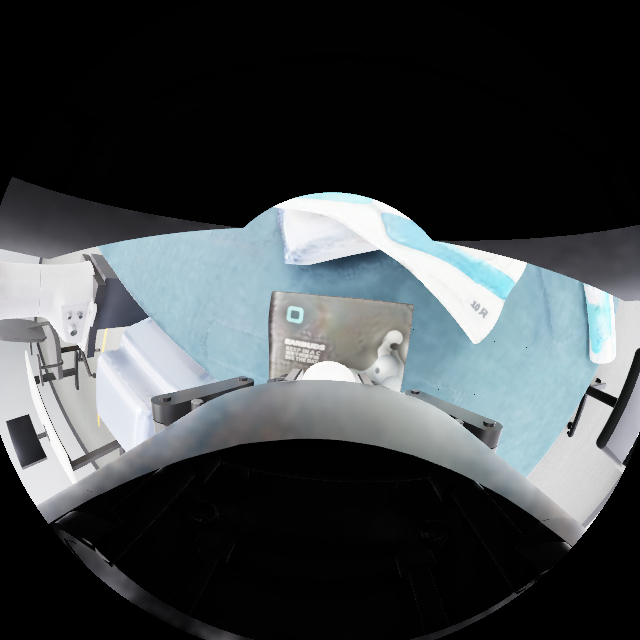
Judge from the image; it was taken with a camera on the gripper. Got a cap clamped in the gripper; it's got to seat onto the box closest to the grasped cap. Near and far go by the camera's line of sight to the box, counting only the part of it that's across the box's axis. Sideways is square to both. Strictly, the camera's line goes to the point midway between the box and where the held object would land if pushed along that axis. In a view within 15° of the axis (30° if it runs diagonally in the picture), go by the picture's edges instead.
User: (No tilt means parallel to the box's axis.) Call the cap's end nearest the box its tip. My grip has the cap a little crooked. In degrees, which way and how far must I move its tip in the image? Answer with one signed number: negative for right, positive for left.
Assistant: -13°

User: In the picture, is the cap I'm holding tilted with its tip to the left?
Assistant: Yes

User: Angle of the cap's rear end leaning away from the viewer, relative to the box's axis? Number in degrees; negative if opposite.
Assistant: +5

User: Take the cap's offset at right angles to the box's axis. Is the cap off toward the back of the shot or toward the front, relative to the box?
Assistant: Toward the back

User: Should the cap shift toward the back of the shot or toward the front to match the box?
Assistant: Toward the front

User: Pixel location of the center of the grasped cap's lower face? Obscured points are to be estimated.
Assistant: (328, 385)

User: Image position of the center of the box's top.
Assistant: (332, 363)

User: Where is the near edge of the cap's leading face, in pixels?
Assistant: (342, 364)

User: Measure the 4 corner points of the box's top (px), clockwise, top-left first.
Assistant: (270, 289), (414, 304), (391, 431), (263, 408)

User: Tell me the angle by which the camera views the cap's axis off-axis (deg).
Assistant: 30

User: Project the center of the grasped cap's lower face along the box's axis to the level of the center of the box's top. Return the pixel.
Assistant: (330, 381)
